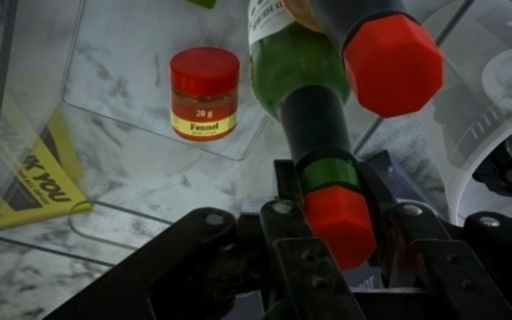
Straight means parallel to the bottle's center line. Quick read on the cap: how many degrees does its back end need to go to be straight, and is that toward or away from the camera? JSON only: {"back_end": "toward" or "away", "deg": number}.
{"back_end": "away", "deg": 3}
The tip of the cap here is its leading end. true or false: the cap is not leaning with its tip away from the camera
false
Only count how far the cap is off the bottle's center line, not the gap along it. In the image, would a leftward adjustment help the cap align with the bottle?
No
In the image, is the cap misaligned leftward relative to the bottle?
Yes
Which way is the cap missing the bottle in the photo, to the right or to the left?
It's missing it to the left.
